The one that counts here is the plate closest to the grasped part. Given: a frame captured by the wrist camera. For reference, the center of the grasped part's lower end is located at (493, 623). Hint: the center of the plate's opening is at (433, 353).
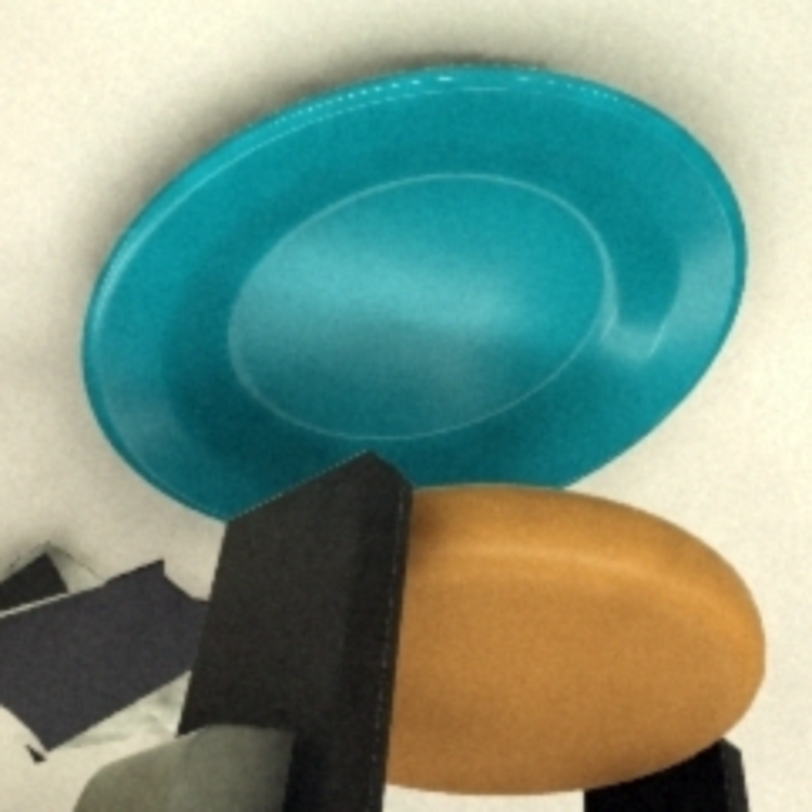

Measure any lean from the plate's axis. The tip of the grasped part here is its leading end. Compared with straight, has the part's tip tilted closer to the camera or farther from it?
Farther from the camera.

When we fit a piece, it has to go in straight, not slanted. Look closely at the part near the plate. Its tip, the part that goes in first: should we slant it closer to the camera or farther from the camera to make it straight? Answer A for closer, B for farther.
A

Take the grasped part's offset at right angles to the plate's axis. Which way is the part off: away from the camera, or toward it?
away

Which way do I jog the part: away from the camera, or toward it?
toward

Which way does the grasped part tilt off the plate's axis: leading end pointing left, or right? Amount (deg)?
Right, 14°

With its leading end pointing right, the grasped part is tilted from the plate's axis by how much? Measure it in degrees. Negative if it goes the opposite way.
14
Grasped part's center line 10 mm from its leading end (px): (492, 699)
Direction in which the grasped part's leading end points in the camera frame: [0.02, -0.70, 0.72]
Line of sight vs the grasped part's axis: 62°
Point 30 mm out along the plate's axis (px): (479, 521)
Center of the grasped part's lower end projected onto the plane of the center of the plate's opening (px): (426, 372)
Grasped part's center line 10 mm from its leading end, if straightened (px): (513, 698)
